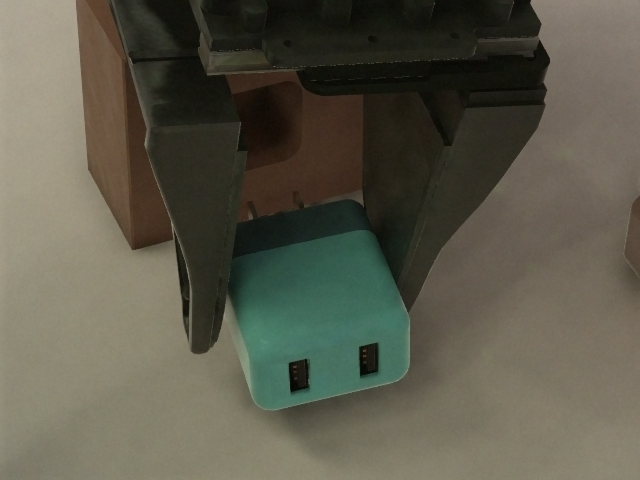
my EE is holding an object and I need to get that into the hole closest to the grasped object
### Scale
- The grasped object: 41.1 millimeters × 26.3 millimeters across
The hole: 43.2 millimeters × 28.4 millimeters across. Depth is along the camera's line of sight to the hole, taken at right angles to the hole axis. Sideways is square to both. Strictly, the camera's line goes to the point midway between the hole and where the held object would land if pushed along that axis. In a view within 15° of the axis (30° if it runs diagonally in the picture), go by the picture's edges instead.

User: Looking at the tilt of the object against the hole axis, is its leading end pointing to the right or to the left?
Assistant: right

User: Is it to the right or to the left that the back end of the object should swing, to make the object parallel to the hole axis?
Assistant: right

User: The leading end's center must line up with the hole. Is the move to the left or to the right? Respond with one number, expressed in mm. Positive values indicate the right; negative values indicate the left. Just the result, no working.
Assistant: 0.1

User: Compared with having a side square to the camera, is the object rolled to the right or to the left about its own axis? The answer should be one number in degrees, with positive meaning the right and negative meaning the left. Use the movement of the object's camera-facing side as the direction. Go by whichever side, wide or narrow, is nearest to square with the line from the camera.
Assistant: 12

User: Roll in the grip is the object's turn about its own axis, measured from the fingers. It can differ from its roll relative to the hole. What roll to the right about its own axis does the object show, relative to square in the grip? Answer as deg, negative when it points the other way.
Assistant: -12

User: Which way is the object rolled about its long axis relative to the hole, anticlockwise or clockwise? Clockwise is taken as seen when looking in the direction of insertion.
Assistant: anticlockwise

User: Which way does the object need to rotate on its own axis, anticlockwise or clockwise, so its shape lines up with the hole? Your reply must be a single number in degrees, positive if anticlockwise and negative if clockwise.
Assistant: -4

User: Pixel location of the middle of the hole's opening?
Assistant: [230, 135]

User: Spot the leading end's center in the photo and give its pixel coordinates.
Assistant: [272, 201]

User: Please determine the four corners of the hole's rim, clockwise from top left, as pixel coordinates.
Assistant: [155, 112], [302, 76], [301, 156], [159, 193]

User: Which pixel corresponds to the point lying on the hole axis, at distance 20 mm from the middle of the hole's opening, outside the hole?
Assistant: [258, 178]

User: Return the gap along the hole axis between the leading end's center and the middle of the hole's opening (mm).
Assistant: 30.2 mm

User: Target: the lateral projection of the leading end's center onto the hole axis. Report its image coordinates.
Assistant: [272, 200]

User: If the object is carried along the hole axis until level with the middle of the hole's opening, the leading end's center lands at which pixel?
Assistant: [230, 135]
